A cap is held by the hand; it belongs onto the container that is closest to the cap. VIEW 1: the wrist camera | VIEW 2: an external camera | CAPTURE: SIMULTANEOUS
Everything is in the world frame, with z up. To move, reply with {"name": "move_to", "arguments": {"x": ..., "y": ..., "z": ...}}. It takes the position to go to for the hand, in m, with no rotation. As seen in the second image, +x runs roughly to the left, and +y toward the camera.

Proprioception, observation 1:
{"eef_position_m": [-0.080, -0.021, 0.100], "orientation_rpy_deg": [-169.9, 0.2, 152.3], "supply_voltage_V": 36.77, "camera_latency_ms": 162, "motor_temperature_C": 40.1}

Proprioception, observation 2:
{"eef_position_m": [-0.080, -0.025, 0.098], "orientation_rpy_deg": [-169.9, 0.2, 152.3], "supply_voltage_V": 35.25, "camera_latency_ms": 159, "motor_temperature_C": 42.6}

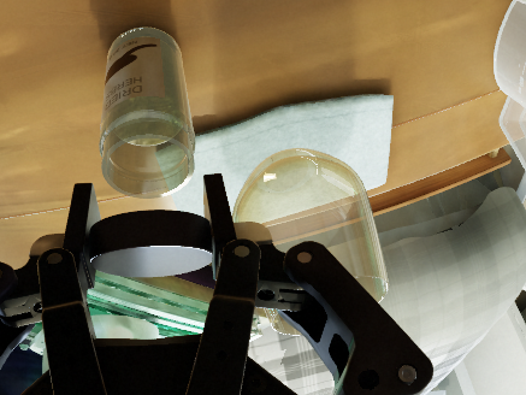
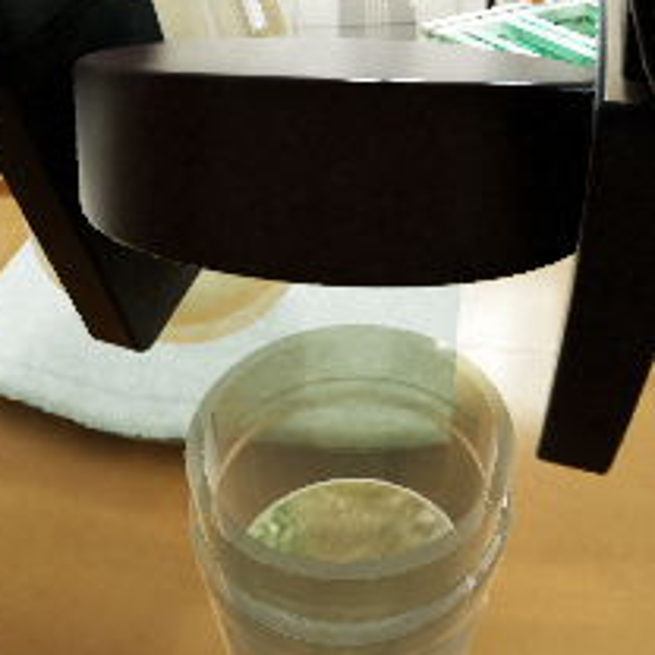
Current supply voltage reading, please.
35.25 V

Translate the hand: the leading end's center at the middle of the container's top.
{"name": "move_to", "arguments": {"x": -0.080, "y": -0.025, "z": 0.066}}

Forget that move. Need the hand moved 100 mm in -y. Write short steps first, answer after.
Now at [-0.080, -0.025, 0.098]
Move by [0.000, -0.100, 0.000]
x: -0.080 + 0.000 = -0.080
y: -0.025 - 0.100 = -0.125
z: 0.098 + 0.000 = 0.098
Answer: {"name": "move_to", "arguments": {"x": -0.080, "y": -0.125, "z": 0.098}}

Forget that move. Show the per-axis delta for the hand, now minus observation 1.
[0.000, -0.004, -0.002]
